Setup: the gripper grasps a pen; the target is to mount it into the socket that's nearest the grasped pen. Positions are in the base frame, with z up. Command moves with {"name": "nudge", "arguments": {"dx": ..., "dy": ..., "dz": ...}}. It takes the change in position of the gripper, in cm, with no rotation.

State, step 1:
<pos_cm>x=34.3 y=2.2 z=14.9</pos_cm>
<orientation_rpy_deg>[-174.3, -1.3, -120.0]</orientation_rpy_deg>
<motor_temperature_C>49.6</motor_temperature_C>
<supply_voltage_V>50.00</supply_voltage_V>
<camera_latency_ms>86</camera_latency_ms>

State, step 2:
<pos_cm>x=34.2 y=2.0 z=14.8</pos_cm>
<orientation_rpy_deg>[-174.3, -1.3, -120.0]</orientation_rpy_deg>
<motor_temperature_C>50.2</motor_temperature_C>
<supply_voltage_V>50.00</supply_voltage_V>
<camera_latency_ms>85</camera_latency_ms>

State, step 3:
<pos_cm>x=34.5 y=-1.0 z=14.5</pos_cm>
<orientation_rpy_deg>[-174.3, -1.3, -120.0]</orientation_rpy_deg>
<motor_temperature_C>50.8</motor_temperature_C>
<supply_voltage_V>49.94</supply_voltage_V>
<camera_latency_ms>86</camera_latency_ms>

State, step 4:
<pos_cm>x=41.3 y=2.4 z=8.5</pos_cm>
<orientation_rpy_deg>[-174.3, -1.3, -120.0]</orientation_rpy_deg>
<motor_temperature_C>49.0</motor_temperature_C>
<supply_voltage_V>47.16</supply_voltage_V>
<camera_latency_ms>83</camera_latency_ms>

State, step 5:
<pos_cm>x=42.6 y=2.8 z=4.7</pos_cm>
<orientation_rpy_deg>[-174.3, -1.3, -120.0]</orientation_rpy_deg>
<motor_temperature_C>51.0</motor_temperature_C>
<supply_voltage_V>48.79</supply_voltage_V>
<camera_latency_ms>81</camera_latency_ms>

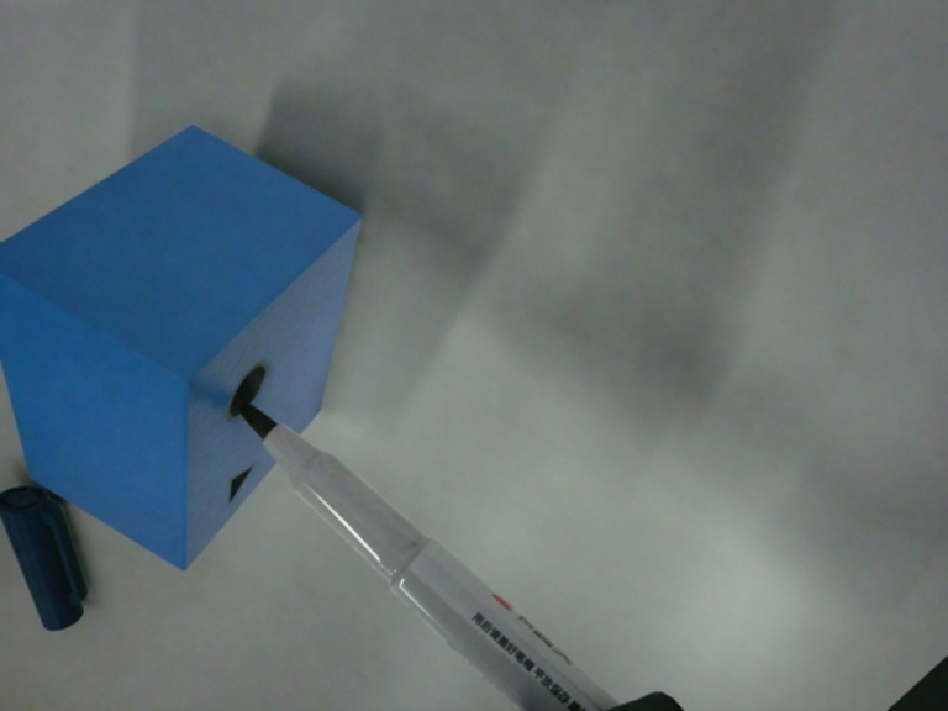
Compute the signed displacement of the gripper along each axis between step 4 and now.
x=1.3 y=0.4 z=-3.8

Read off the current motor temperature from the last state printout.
51.0 C
